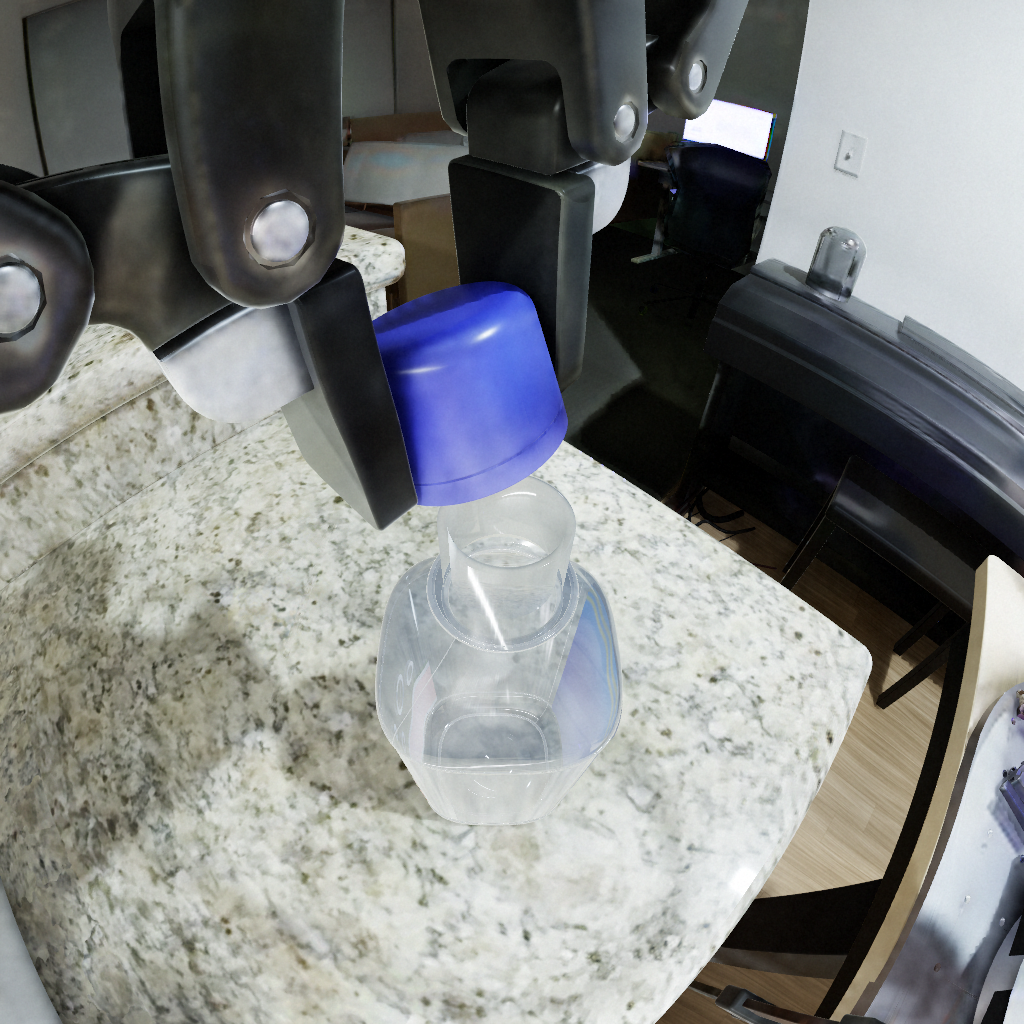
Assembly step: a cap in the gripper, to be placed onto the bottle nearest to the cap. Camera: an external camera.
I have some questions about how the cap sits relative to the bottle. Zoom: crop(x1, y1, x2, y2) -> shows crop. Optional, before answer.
crop(240, 200, 700, 660)
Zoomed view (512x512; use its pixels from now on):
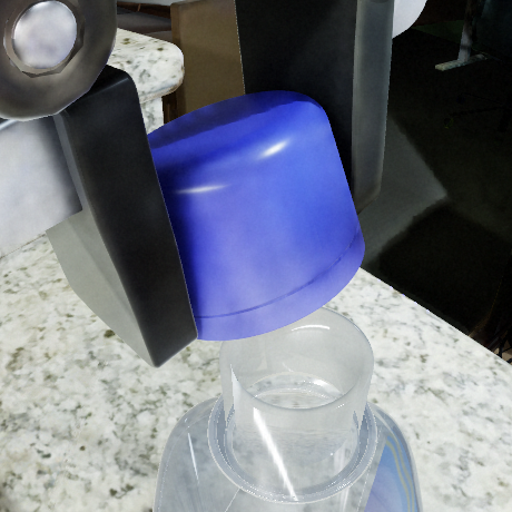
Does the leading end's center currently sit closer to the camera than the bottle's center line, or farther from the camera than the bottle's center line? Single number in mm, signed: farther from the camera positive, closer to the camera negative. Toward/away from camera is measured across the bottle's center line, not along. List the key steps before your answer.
Leading end at x=260, y=269, bottle at x=296, y=354
Gap along the axis ≈ 16.7 mm
Pushed straight on, it lands at x=260, y=348
Its miss has a component of 5.1 px farther from the camera
Scale that way ≈ 4.56 px/mm
Offset = 5.1 / 4.56 = 1.1 mm
Answer: 1.1
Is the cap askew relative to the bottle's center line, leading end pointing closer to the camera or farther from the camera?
closer
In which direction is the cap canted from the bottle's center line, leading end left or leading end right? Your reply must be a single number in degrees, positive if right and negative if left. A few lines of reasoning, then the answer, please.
Leading end at x=260, y=269
20 mm back along its center line: x=210, y=143
If it were straight, that would be at x=260, y=143
The difference has a component of 51.9 px left
At about 8.09 px/mm, that's 51.9 / 8.09 = 6.4 mm
Its tail end leans asin(6.4 / 20) = 19° that way, so its leading end points right
Answer: 19
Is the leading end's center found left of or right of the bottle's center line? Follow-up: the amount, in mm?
5.9 mm left
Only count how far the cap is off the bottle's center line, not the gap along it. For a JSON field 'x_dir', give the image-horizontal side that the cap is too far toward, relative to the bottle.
left
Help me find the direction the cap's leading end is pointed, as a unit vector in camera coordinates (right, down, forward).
[0.28, 0.73, 0.63]
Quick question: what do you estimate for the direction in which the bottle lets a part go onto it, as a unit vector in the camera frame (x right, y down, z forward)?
[-0.05, 0.68, 0.73]
